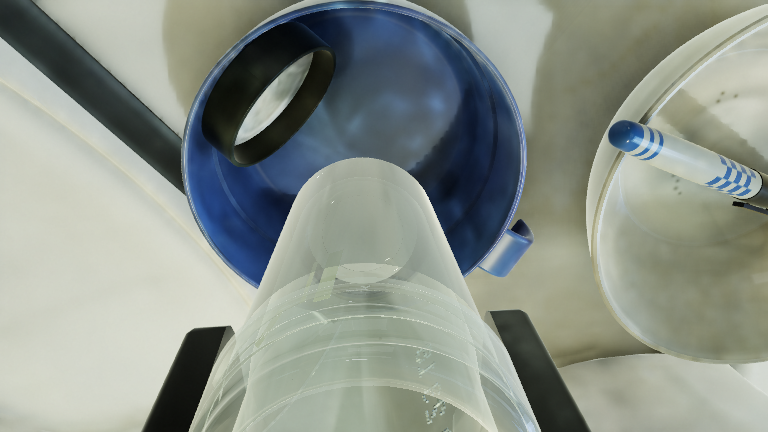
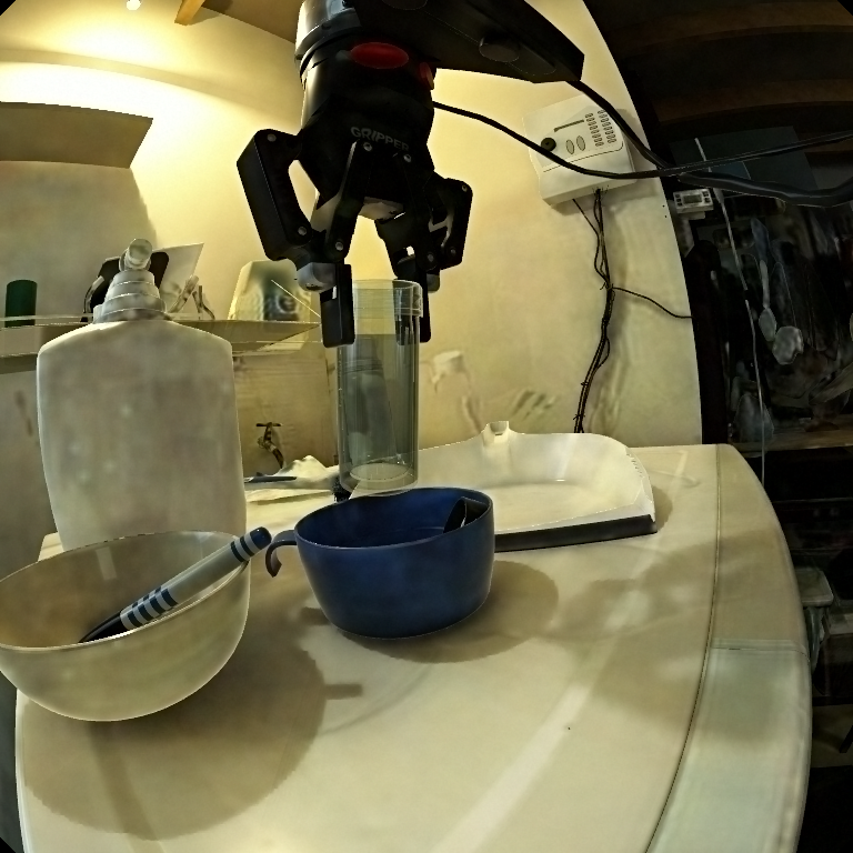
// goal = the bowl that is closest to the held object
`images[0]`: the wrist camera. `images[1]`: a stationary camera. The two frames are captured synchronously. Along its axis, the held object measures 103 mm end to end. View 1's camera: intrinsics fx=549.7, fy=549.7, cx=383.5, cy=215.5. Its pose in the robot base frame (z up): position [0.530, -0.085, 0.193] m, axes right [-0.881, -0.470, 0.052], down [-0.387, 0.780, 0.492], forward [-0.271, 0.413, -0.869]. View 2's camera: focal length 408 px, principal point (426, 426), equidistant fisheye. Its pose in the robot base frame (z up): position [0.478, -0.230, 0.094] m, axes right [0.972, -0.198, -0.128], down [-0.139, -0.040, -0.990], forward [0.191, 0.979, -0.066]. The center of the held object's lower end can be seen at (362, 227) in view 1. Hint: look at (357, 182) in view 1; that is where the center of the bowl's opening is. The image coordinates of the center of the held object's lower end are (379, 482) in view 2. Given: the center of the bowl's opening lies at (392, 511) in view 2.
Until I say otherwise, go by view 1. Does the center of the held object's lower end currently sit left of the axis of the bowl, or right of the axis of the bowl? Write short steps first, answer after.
Leading end at (362, 227), bowl at (357, 182)
Gap along the axis ≈ 15.9 mm
Pushed straight in, it lands at (361, 201)
Its miss has a component of 3.9 px right
Scale that way ≈ 3.17 px/mm
Offset = 3.9 / 3.17 = 1.2 mm
=> Right
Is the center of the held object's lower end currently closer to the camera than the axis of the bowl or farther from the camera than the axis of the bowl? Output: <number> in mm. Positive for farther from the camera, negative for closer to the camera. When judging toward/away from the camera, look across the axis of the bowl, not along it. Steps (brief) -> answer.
View 1: leading end at (362, 227), bowl at (357, 182)
View 2: leading end at (379, 482), bowl at (392, 511)
Let g be the gap along the axis, d the offset away from view 1's camera, and s the offset to the right in view 1
s ≈ 1.2 mm
In view 1 it looks 13.0 mm out along the axis: 0.44 g + 0.9 d - 0.01 s = 13.0
In view 2 it looks 16.6 mm out along the axis: 0.97 g + 0.22 d - 0.14 s = 16.6
Solving: g = 15.8 mm, d = 6.8 mm
=> +6.8
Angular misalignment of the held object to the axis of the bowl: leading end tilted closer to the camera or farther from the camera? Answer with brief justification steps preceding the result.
Leading end at (362, 227)
50 mm back along its center line: (363, 304)
If it were straight, that would be at (366, 345)
The difference has a component of 37.6 px closer to the camera
At about 3.66 px/mm, that's 37.6 / 3.66 = 10.3 mm
Its tail end leans asin(10.3 / 50) = 12° that way, so its leading end points farther from the camera
=> Farther
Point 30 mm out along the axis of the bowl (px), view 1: (358, 232)
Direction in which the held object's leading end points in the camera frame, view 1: [-0.04, -0.30, 0.95]
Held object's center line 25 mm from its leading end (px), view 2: (378, 437)
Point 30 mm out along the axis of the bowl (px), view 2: (384, 456)
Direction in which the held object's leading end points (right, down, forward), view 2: [-0.01, 0.98, 0.22]
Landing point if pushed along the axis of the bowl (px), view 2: (383, 510)
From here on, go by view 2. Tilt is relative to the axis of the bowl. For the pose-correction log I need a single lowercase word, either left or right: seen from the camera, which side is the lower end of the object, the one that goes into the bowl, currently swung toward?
left
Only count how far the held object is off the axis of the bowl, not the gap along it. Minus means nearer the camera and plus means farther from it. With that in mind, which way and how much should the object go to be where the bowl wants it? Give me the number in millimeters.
-5.1 mm
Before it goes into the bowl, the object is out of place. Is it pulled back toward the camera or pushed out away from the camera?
Pushed out
